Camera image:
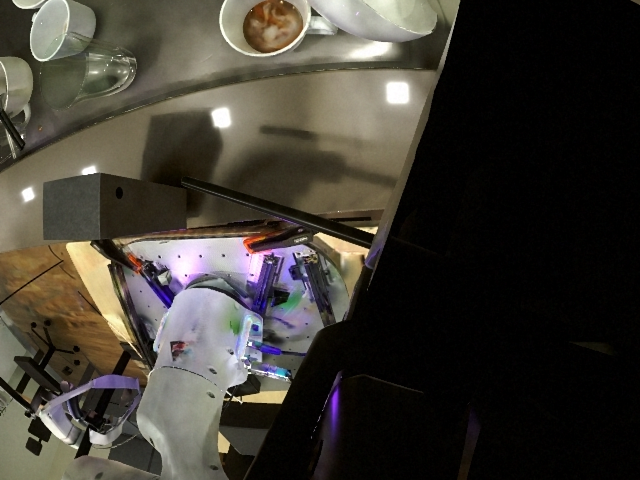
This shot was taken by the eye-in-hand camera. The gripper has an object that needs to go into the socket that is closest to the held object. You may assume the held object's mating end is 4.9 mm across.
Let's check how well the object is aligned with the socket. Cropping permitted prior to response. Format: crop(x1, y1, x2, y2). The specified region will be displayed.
crop(100, 110, 260, 270)
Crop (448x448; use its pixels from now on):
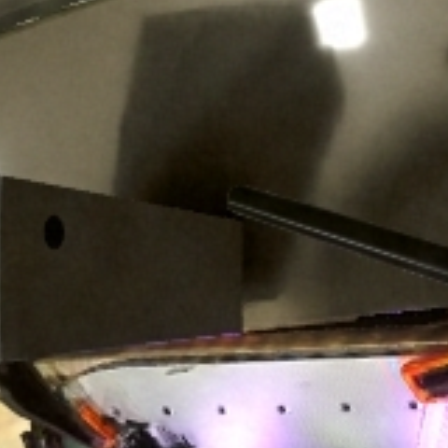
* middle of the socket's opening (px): (54, 232)
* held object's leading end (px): (233, 196)
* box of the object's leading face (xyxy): [223, 182, 242, 211]
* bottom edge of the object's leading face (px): (230, 211)
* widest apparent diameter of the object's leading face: 29 px
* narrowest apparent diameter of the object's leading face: 17 px
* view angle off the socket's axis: 51°
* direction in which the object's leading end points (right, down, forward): [-0.94, -0.32, 0.13]
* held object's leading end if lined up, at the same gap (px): (214, 219)

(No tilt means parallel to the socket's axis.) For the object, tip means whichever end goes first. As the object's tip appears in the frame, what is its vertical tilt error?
Tip tilted up

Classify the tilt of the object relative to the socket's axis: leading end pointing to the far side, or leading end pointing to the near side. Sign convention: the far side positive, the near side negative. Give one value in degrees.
13

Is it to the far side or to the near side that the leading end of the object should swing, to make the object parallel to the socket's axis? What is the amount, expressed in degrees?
near side, 13°

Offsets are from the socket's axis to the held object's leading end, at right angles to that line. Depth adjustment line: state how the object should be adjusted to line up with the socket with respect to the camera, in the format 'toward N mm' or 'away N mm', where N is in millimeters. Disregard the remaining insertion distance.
toward 6.7 mm
